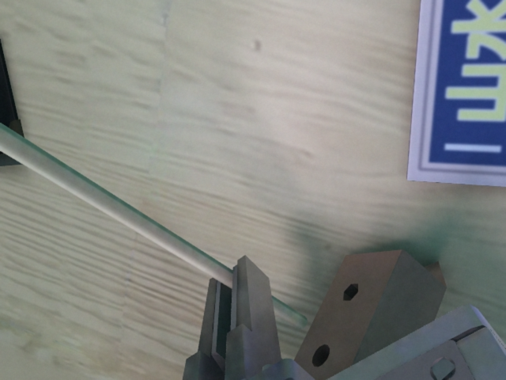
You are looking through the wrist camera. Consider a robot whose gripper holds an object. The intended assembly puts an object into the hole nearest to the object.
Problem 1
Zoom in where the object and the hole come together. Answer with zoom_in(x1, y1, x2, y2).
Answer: zoom_in(250, 250, 380, 380)
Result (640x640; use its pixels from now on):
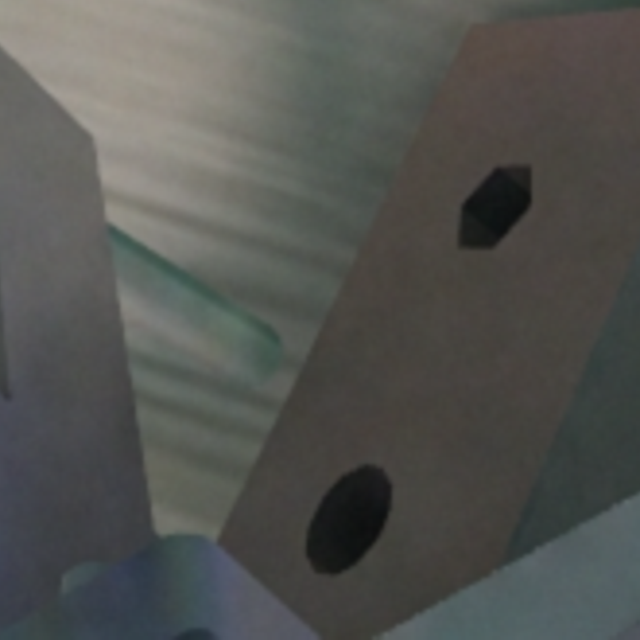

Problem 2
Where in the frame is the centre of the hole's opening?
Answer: [348, 519]

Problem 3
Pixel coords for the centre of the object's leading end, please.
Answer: [257, 358]

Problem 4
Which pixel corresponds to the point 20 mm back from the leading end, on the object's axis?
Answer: [138, 284]

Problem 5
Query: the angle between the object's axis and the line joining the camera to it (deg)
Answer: 38°

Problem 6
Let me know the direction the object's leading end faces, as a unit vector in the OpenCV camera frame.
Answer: [0.60, 0.50, 0.62]

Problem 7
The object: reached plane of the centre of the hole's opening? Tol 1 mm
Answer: no

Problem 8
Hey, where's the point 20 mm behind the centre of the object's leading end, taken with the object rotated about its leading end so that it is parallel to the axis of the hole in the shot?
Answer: [103, 240]

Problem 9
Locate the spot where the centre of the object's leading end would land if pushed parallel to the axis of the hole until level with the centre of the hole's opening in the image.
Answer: [348, 427]

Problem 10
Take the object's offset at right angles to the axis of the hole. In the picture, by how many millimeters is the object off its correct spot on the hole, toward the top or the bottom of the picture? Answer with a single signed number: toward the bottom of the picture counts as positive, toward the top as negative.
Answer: -6.8 mm

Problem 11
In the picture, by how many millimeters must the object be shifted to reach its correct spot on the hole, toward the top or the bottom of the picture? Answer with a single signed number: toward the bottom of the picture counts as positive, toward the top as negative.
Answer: +6.8 mm

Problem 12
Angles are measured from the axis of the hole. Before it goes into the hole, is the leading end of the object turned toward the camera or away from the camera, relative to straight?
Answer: away

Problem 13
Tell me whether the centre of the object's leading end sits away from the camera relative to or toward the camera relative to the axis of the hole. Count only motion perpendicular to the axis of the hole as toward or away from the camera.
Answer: away

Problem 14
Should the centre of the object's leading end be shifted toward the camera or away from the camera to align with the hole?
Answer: toward

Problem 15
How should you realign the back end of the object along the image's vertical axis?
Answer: Tilt it up

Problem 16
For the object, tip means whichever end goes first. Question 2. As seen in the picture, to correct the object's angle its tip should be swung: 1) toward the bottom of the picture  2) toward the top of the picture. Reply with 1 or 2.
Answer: 1
